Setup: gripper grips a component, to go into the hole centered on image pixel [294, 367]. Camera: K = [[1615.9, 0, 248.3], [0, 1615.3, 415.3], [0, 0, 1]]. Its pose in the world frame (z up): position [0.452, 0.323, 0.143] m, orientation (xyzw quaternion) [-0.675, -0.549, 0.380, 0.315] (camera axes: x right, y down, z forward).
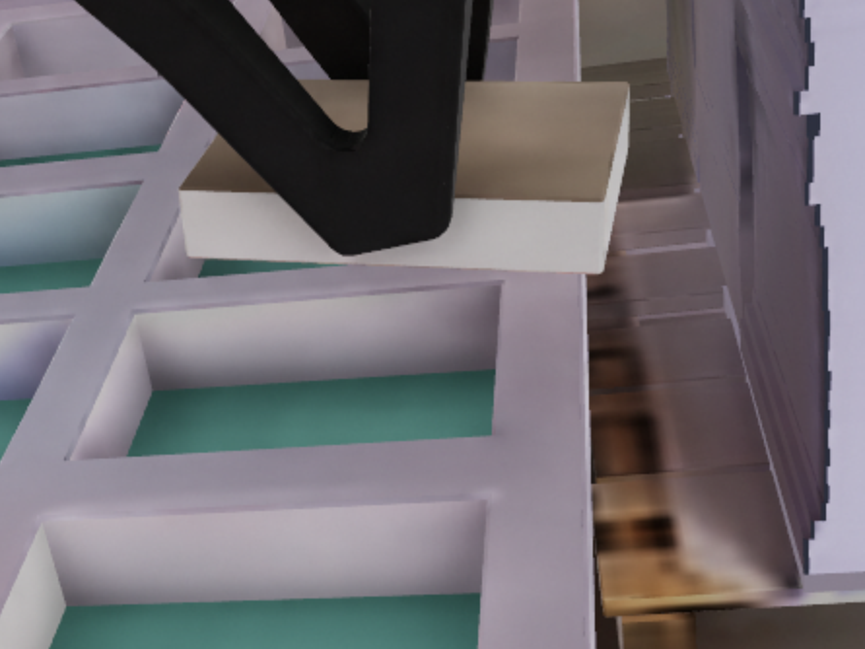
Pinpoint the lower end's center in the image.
[415, 202]

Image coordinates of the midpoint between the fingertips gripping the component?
[413, 182]

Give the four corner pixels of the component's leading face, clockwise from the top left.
[262, 142], [628, 150], [602, 276], [185, 259]

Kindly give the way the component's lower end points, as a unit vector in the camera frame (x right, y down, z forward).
[0.10, 0.84, 0.53]

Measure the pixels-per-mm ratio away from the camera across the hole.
3.5

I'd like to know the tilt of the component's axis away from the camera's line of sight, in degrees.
65

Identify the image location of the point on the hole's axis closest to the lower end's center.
[270, 230]

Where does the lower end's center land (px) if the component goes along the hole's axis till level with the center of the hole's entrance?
[432, 341]

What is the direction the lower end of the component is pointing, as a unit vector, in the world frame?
[-0.02, -0.07, -1.00]

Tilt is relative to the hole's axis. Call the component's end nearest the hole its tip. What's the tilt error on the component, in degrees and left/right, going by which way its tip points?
4° left

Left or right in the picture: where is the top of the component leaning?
Right

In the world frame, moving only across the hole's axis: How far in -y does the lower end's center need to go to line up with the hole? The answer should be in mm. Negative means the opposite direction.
19.6

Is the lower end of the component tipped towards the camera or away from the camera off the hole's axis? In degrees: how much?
1 deg away

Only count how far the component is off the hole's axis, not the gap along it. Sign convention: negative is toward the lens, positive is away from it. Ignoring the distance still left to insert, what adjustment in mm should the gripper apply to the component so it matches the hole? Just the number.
-1.5

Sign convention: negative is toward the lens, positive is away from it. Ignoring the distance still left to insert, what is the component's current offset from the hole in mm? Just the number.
1.5

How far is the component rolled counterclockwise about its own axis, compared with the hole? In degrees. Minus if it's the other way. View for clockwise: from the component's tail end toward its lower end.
-6

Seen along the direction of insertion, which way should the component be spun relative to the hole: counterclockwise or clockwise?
It should be spun counterclockwise.

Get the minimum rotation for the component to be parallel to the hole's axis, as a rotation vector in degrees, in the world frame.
[4, -1, 0]
